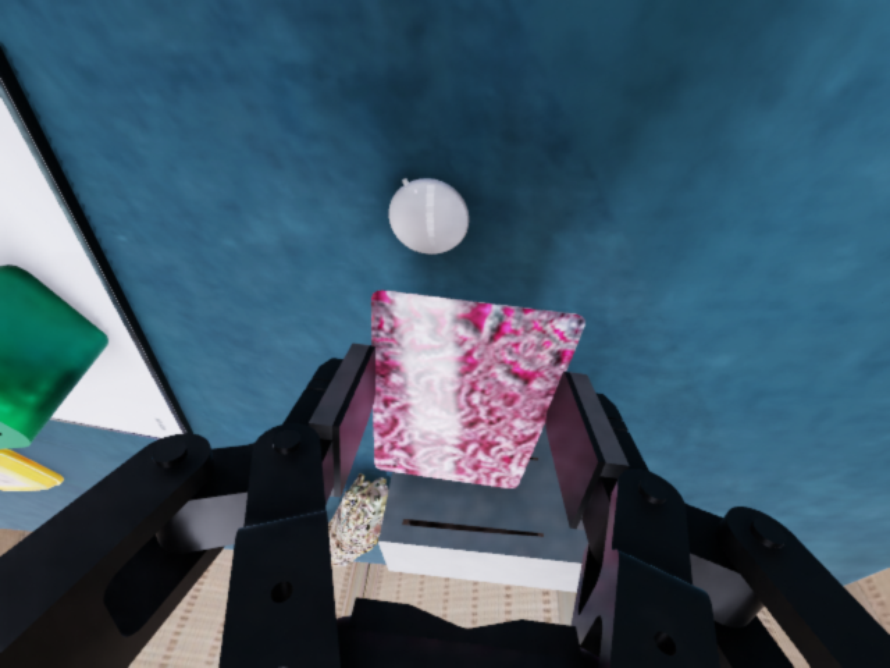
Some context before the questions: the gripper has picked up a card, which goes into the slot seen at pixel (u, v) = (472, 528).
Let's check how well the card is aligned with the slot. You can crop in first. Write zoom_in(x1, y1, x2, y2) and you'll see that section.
zoom_in(290, 260, 640, 610)
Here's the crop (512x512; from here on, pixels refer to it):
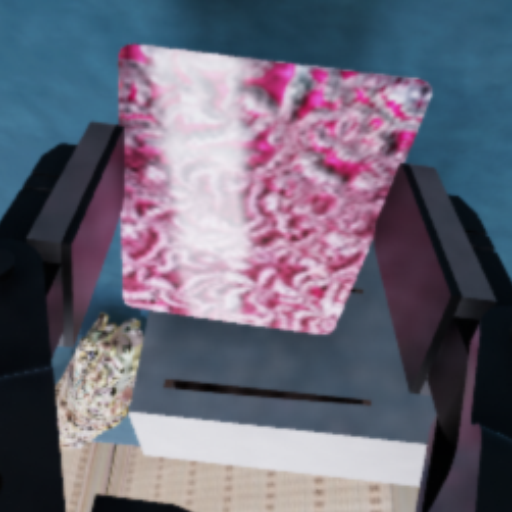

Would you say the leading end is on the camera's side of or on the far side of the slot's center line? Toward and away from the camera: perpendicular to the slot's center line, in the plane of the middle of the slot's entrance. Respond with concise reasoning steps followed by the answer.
Leading end at (227, 320), slot at (266, 393)
Gap along the axis ≈ 34.1 mm
Pushed straight in, it lands at (227, 368)
Its miss has a component of 21.0 px away from the camera
Scale that way ≈ 3.4 px/mm
Offset = 21.0 / 3.4 = 6.2 mm
Final answer: Far side

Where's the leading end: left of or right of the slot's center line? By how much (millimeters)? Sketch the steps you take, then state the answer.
Leading end at (227, 320), slot at (266, 393)
Gap along the axis ≈ 34.1 mm
Pushed straight in, it lands at (227, 368)
Its miss has a component of 40.6 px left
Scale that way ≈ 3.26 px/mm
Offset = 40.6 / 3.26 = 12.5 mm
Final answer: 12.5 mm left

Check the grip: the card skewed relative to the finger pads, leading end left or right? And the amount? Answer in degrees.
0 degrees

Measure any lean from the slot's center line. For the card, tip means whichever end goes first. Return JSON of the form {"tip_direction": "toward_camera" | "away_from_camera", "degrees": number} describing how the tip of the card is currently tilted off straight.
{"tip_direction": "toward_camera", "degrees": 6}

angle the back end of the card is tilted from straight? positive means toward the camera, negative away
-6°

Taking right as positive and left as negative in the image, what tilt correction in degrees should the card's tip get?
6°

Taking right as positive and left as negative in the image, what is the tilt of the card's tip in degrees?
-6°

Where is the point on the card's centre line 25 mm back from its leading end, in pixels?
(238, 265)

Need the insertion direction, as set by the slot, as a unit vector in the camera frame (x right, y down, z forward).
[0.00, 0.70, 0.71]
